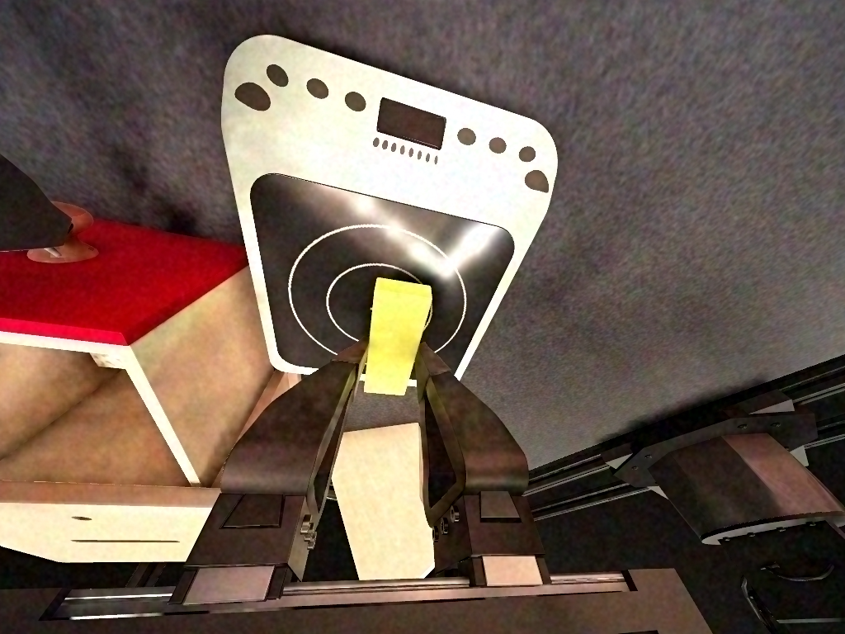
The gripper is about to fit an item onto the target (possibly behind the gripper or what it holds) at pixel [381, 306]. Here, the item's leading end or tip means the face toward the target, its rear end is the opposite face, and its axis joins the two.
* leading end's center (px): [393, 338]
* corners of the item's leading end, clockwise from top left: [377, 276], [431, 285], [404, 380], [366, 377]
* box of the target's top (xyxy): [220, 118, 548, 391]
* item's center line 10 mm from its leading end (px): [392, 351]
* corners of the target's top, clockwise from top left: [220, 118], [548, 206], [453, 391], [273, 371]
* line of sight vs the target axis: 36°
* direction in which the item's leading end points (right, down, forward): [-0.04, -0.64, 0.77]
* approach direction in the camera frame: [-0.04, -0.62, 0.79]
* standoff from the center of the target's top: 14.9 mm
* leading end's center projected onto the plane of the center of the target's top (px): [394, 322]
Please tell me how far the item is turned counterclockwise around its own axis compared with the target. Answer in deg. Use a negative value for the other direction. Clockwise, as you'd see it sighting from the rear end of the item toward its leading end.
1
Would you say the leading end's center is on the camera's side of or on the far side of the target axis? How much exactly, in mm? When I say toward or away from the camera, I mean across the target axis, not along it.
far side, 10.7 mm
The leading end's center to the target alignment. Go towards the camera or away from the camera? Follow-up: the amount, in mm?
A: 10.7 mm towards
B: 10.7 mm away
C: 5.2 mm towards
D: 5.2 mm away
A
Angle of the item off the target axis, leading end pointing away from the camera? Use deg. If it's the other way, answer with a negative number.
-2
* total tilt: 2°
